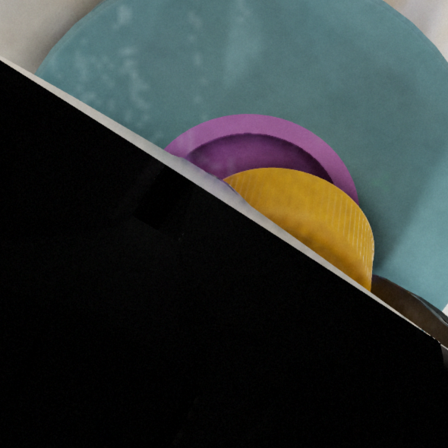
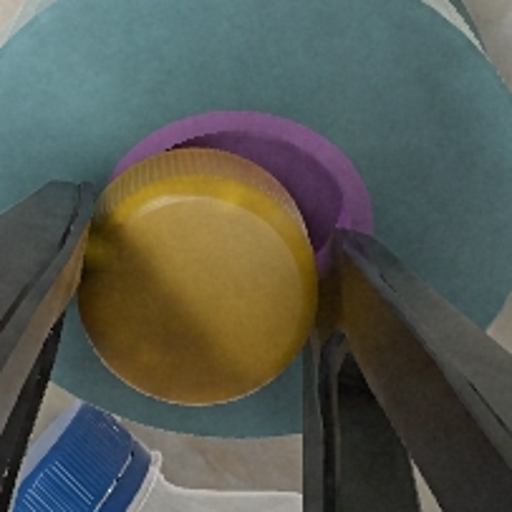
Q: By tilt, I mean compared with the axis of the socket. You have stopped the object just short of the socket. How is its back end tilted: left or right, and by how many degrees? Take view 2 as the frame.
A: Right, 4°
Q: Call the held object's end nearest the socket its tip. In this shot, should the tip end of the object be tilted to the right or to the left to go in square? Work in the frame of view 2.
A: It should be tilted to the right.
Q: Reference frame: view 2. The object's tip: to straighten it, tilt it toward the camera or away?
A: Toward, by 15°.
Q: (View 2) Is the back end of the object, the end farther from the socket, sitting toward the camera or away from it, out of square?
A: Toward the camera
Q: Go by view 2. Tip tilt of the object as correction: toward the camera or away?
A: As correction, the tip should be tilted 15° toward the camera.
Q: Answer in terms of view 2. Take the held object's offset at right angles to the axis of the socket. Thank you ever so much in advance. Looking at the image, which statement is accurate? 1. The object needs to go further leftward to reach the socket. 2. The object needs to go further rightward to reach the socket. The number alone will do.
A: 2
